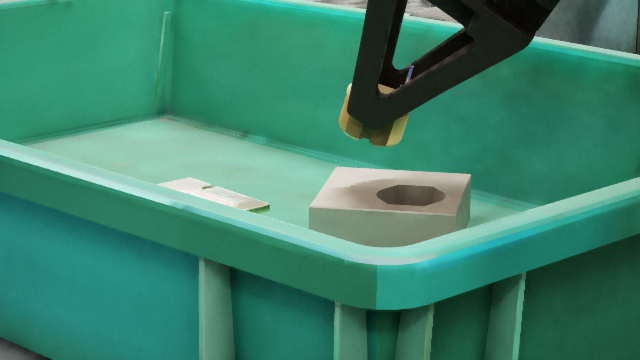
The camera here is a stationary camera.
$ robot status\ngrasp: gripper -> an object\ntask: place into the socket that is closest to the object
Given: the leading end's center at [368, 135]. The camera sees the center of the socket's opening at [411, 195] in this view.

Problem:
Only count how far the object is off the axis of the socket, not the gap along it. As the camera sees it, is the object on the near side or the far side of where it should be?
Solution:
the far side
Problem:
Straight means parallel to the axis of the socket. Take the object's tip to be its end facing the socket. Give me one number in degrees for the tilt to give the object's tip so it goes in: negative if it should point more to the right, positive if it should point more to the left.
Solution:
-16°
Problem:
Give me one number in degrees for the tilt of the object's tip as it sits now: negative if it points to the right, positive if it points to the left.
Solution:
+16°
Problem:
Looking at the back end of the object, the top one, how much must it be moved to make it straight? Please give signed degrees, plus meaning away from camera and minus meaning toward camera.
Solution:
+6°
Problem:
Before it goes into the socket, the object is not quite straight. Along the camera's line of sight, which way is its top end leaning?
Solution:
Toward the camera
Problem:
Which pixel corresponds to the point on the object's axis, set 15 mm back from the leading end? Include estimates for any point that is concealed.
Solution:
[378, 102]
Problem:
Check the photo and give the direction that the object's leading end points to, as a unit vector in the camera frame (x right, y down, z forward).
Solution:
[-0.27, 0.89, 0.37]
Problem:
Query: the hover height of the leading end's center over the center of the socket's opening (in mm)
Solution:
23.7
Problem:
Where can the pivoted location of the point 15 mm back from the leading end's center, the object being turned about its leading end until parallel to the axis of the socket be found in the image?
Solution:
[368, 99]
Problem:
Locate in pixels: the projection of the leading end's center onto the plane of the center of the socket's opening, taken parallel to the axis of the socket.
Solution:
[367, 191]
